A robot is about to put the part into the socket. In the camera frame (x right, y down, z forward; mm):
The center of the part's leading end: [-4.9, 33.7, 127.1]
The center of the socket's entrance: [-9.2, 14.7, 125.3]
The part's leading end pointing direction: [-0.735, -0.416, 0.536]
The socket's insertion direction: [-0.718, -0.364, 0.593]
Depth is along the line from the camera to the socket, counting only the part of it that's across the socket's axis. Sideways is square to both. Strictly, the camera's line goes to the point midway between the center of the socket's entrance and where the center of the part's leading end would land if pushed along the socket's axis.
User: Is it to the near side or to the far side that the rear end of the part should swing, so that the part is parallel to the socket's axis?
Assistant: near side
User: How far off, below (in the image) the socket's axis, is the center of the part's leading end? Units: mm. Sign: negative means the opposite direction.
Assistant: 12.5
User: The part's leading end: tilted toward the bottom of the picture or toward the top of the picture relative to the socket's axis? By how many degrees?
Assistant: up, 1.2°
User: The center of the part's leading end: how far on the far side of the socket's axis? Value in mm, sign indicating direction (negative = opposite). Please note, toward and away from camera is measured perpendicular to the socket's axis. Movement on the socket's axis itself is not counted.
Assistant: 12.0
